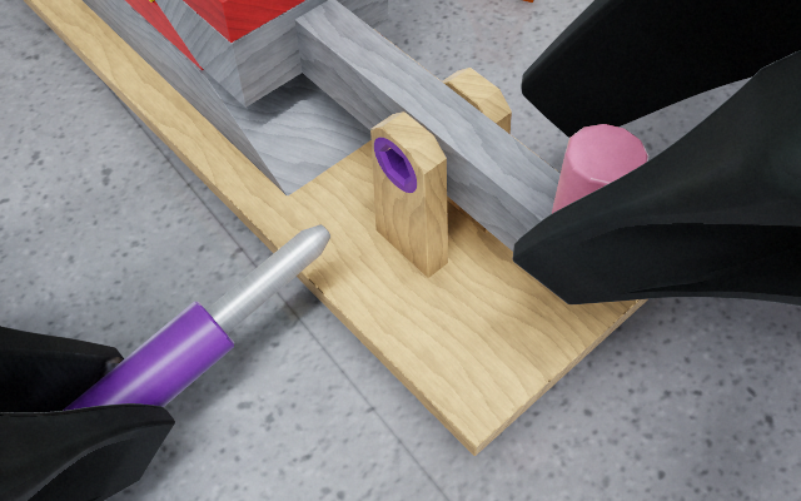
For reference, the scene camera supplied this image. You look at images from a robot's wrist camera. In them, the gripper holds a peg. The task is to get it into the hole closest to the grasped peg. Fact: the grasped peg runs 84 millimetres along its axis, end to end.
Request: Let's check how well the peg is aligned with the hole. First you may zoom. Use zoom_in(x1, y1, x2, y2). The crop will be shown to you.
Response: zoom_in(200, 120, 490, 410)
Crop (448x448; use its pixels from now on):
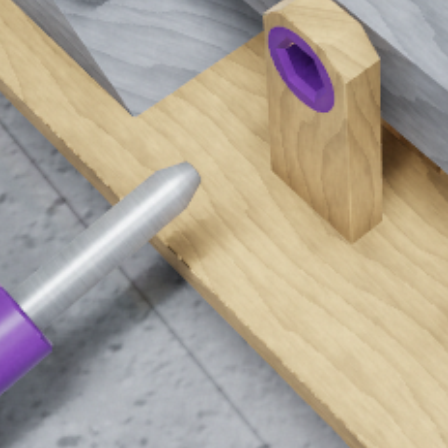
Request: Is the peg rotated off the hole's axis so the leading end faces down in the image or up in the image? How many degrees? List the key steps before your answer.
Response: Leading end at [194, 170]
30 mm back along its center line: [54, 288]
If it were straight, that would be at [47, 274]
The difference has a component of 15.2 px down in the image
At about 6.26 px/mm, that's 15.2 / 6.26 = 2.4 mm
Its tail end leans asin(2.4 / 30) = 5° that way, so its leading end points up in the image
So: up, 5°
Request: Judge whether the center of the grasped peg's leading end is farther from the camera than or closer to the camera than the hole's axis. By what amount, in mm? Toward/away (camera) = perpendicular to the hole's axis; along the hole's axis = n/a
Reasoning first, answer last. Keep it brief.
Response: Leading end at [194, 170], hole at [302, 69]
Gap along the axis ≈ 24.1 mm
Pushed straight in, it lands at [302, 93]
Its miss has a component of 13.5 px farther from the camera
Scale that way ≈ 2.4 px/mm
Offset = 13.5 / 2.4 = 5.6 mm
So: farther, 5.6 mm
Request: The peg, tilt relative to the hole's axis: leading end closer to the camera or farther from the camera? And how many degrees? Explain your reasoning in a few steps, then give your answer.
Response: If it were straight, the peg would be seen about 72° from end-on
It's seen about 81° from end-on
Its tail end leans 81 - 72 = 9° farther from the camera, so its leading end points closer to the camera
So: closer, 9°
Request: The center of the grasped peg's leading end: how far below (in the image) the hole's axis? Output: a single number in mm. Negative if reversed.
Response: 3.3
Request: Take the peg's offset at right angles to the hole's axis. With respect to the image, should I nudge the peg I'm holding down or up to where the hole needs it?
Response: up
